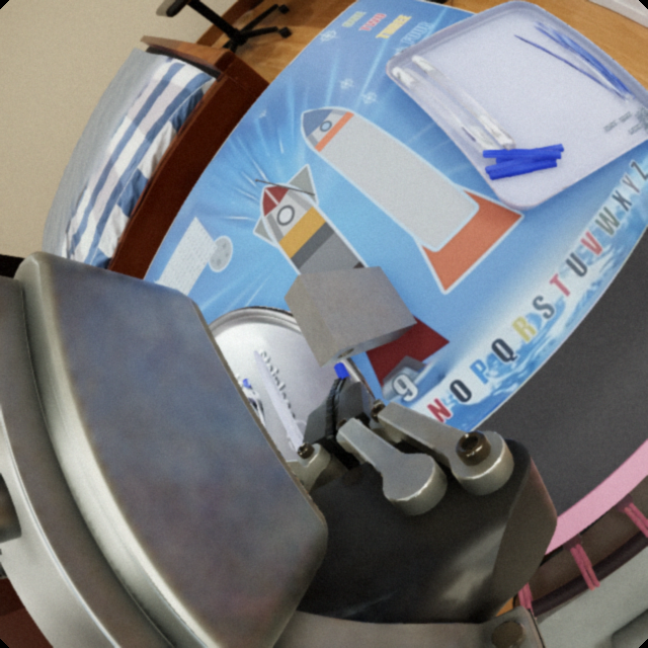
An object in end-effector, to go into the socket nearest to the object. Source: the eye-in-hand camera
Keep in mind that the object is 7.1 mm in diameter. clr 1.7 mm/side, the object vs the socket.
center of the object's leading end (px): (337, 364)
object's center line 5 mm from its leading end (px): (341, 372)
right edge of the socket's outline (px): (354, 348)
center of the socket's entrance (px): (345, 353)
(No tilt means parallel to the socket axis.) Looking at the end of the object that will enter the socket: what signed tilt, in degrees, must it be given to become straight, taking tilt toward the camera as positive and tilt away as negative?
14.0°
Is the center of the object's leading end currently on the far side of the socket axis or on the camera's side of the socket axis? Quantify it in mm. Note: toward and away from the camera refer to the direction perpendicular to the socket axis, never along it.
Can't tell exactly from this view: somewhere between 5.0 mm to the camera's side and 7.0 mm to the far side. A closer look or another angle would help.
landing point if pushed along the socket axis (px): (334, 358)
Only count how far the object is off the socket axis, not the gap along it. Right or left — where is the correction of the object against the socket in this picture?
Right
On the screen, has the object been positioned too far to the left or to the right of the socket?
It has been positioned too far to the left.
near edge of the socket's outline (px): (345, 351)
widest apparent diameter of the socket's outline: 19 px
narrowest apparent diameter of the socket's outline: 4 px
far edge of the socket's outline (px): (346, 355)
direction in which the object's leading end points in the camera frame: [-0.38, -0.75, 0.53]
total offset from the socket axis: 7.1 mm
